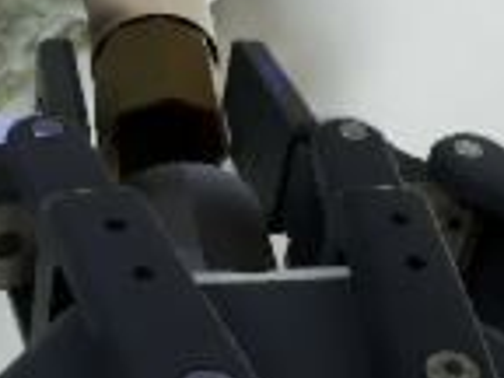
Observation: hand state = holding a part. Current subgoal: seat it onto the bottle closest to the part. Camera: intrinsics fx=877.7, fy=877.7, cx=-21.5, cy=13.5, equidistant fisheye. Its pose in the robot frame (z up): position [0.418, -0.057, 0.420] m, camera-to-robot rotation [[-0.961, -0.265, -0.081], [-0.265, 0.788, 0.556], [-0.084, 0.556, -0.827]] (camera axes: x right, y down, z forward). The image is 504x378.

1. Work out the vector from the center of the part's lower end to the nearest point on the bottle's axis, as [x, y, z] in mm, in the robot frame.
[0.5, -1.6, 0.0]
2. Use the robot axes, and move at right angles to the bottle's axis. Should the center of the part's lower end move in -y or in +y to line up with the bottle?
-y
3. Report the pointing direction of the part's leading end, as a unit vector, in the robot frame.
[0.05, 0.04, -1.00]
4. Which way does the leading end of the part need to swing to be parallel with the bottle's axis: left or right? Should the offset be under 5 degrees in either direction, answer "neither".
neither
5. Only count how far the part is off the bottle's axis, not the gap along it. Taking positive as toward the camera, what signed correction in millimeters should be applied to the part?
+2 mm
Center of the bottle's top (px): (165, 150)
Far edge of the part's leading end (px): (177, 280)
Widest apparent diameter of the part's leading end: 178 px
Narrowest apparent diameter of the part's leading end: 120 px
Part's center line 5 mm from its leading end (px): (175, 245)
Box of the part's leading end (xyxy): [82, 158, 258, 282]
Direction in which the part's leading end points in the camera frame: [0.02, -0.54, 0.84]
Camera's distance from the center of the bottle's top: 16.4 cm
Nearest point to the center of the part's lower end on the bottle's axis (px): (172, 218)
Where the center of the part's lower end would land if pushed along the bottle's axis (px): (164, 157)
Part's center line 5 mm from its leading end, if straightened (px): (173, 246)
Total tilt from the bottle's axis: 4 degrees
